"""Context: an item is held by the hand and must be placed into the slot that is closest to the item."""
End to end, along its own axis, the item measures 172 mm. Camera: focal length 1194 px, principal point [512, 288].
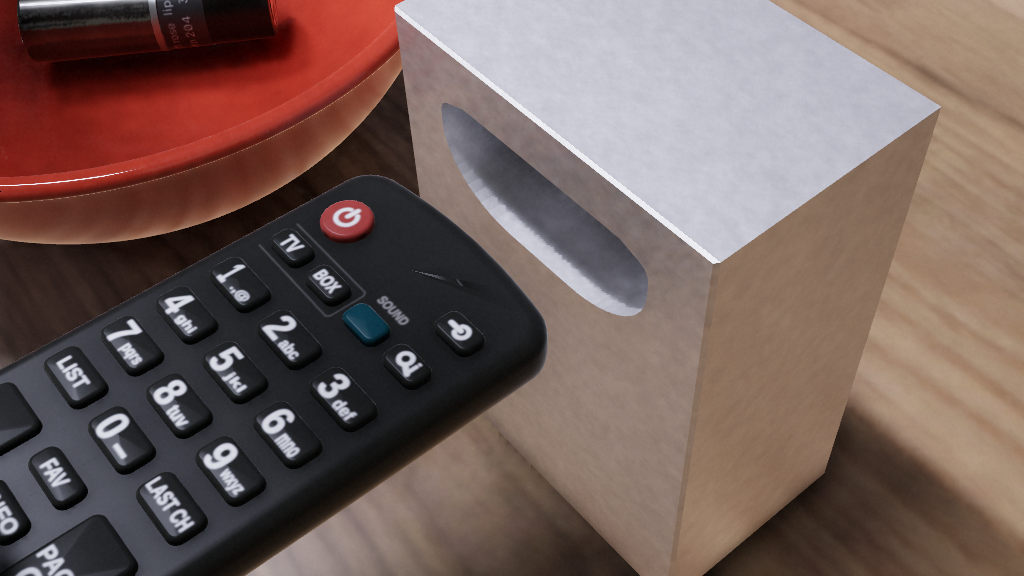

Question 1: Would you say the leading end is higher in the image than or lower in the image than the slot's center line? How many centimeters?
Lower, 0.05 cm
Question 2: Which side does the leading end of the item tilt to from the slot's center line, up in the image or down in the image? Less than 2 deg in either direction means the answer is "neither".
neither
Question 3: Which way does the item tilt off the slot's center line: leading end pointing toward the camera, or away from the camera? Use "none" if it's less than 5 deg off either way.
none
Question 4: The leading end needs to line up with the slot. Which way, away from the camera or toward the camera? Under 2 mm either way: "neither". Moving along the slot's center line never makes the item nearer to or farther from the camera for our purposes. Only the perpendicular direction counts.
Toward
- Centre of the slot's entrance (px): [538, 217]
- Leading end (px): [476, 260]
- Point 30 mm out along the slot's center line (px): [372, 322]
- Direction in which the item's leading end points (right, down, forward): [0.77, -0.52, 0.38]
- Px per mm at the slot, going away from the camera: 2.9
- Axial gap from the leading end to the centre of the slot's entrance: 0.92 cm
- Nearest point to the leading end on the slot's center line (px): [489, 248]
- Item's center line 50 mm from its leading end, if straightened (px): [184, 445]
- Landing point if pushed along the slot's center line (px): [524, 230]
